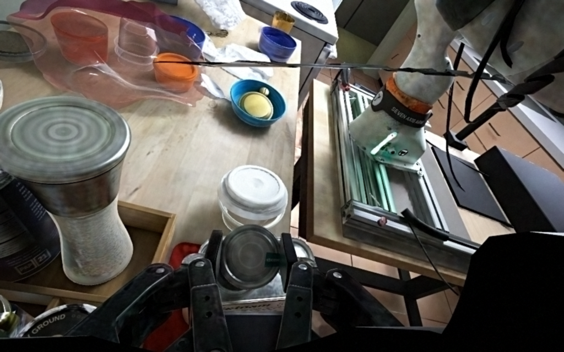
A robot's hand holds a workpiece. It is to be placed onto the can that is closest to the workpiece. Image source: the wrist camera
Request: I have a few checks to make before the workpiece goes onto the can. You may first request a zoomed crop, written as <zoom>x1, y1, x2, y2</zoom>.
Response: <zoom>170, 200, 320, 350</zoom>
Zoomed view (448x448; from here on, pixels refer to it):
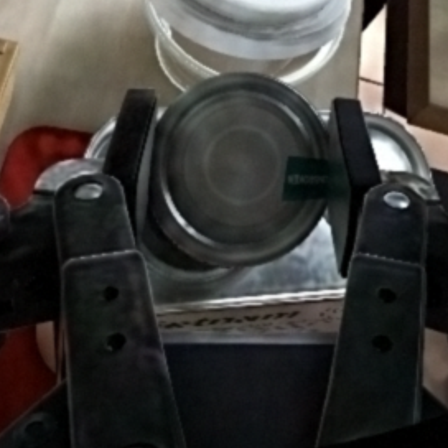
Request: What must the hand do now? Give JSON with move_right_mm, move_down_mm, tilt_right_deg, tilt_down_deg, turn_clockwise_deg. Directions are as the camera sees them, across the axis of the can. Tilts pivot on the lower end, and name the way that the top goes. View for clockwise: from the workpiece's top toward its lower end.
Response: {"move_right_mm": 2.1, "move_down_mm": -10.6, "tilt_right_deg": 10, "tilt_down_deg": -14, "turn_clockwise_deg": 0}
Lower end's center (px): (237, 171)
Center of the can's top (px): (205, 189)
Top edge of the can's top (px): (212, 127)
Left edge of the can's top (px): (138, 179)
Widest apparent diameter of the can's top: 133 px
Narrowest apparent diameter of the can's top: 127 px
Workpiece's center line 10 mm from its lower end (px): (241, 165)
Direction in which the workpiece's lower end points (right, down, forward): [-0.21, 0.42, 0.88]
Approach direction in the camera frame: [-0.39, 0.59, 0.70]
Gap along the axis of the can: 40.8 mm
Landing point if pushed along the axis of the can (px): (193, 225)
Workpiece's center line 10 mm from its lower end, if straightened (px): (250, 155)
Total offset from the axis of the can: 10.9 mm
